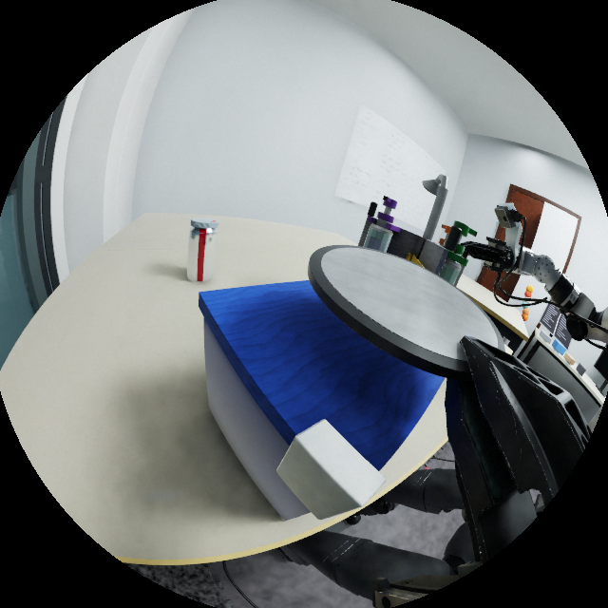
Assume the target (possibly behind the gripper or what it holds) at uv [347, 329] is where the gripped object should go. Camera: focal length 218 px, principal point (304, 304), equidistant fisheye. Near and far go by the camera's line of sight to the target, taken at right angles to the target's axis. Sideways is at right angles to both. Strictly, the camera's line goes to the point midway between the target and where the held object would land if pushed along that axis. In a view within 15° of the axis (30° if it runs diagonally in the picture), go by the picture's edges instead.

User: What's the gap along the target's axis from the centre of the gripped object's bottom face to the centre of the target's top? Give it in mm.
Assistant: 34.3 mm

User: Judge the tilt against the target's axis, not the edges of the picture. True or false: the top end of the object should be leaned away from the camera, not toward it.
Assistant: True

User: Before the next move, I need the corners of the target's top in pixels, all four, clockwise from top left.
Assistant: (198, 291), (341, 277), (457, 355), (354, 498)

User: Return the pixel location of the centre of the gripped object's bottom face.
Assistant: (413, 295)

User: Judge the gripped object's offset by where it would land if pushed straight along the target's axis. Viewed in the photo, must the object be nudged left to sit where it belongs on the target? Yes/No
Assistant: Yes

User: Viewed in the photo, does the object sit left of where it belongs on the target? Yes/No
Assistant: No

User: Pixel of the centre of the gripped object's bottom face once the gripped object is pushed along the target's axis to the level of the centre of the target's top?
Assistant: (384, 350)

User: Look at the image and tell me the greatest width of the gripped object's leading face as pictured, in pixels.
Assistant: 216

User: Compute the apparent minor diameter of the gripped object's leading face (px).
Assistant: 88

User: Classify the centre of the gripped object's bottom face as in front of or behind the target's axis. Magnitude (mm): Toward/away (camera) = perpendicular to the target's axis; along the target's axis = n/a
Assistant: 2.1 mm in front

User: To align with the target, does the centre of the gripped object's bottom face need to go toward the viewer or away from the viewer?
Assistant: away

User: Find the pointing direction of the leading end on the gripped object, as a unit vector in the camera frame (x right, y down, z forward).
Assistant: [-0.21, 0.82, 0.53]
